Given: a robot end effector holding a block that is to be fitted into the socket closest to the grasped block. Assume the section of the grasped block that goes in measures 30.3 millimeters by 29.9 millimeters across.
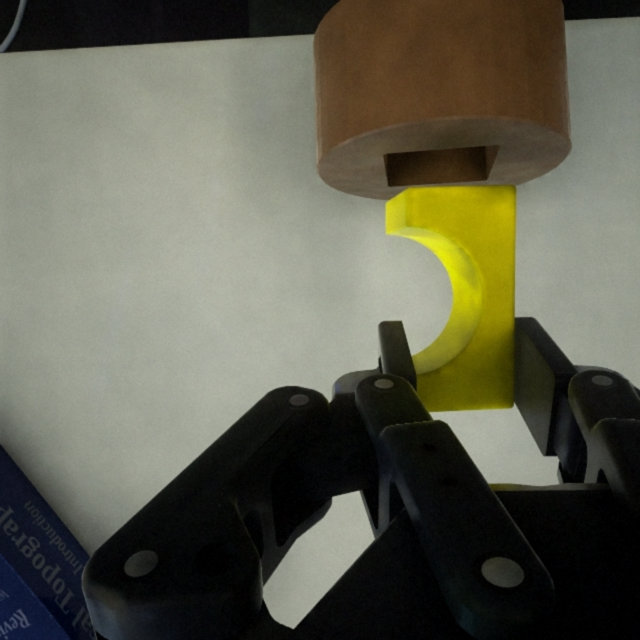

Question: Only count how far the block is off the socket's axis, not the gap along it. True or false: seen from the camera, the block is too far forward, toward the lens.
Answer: True
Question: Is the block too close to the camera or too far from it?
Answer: Too close
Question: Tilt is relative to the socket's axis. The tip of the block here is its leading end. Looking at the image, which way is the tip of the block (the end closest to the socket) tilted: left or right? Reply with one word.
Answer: right
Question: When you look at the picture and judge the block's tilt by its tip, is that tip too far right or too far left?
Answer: The tip is too far right.
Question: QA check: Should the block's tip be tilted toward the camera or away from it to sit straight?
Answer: The tip should be tilted 8° away from the camera.
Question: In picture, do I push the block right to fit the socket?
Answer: No
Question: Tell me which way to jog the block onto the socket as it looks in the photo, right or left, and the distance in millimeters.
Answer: Left, 1.8 millimeters
